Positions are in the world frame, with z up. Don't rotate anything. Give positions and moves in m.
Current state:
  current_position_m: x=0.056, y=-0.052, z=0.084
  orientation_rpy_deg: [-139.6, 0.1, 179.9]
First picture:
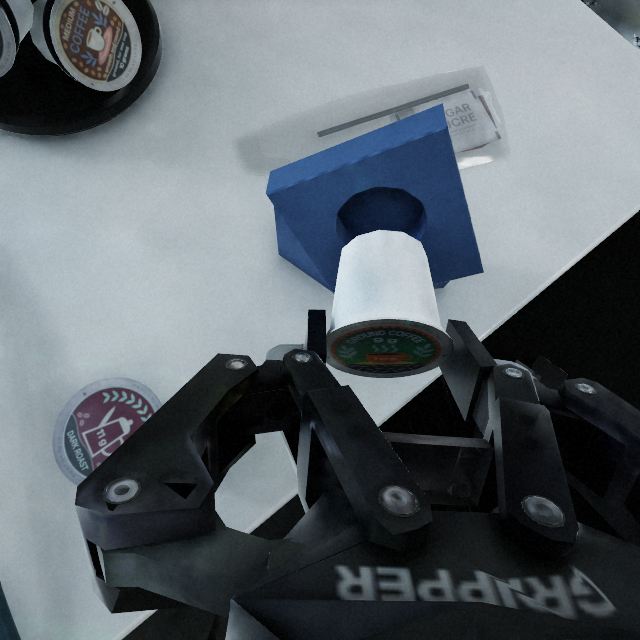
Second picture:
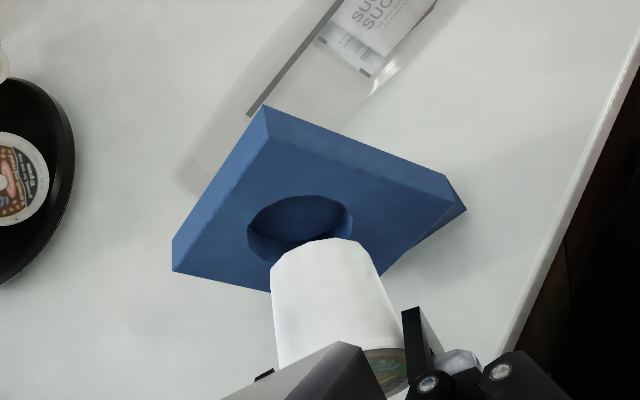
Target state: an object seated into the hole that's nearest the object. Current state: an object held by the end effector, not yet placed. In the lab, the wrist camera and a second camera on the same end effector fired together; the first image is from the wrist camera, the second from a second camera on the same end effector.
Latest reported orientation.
[-139.6, 0.1, 179.9]
